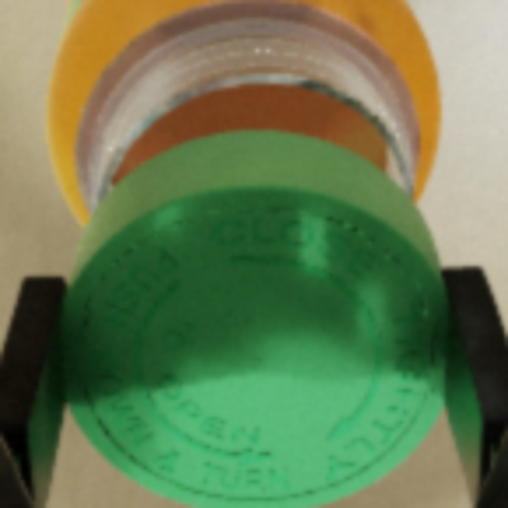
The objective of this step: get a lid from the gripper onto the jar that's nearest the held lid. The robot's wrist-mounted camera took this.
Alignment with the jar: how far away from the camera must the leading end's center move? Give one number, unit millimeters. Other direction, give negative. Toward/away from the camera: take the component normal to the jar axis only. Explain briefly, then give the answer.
Leading end at (256, 294), jar at (257, 218)
Gap along the axis ≈ 7.2 mm
Pushed straight on, it lands at (253, 271)
Its miss has a component of 51.3 px farther from the camera
Scale that way ≈ 4.37 px/mm
Offset = 51.3 / 4.37 = 11.7 mm
Final answer: -11.7

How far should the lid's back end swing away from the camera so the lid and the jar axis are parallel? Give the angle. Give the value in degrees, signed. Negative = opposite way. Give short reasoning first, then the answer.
Leading end at (256, 294)
10 mm back along its center line: (257, 329)
If it were straight, that would be at (261, 329)
The difference has a component of 0.6 px closer to the camera
At about 4.54 px/mm, that's 0.6 / 4.54 = 0.1 mm
Its back end leans asin(0.1 / 10) = 1° that way, so its leading end points farther from the camera
Final answer: 1

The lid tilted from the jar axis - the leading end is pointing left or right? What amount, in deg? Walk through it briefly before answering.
Leading end at (256, 294)
10 mm back along its center line: (257, 329)
If it were straight, that would be at (261, 329)
The difference has a component of 4.2 px left
At about 5.55 px/mm, that's 4.2 / 5.55 = 0.8 mm
Its back end leans asin(0.8 / 10) = 5° that way, so its leading end points right
Final answer: 5° right
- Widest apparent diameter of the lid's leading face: 370 px
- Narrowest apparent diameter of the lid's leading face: 309 px
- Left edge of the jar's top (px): (95, 243)
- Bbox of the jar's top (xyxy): [95, 74, 415, 350]
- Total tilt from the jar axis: 4°
